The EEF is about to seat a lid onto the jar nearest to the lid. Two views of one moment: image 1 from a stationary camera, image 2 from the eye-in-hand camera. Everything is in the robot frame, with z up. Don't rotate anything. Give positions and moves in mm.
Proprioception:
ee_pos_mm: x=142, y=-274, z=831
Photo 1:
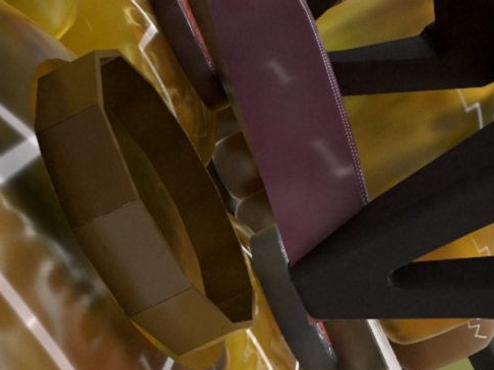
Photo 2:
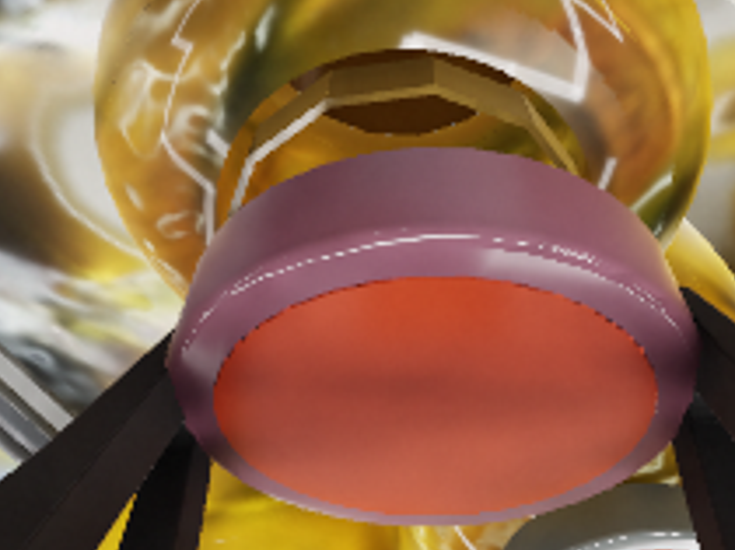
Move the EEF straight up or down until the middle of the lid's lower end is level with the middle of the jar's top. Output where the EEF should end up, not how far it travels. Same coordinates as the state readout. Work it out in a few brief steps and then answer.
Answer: Now at x=142, y=-274, z=831
Move by x=0, y=0, z=-15
x: 142 + 0 = 142
y: -274 + 0 = -274
z: 831 - 15 = 816
=> x=142, y=-274, z=816
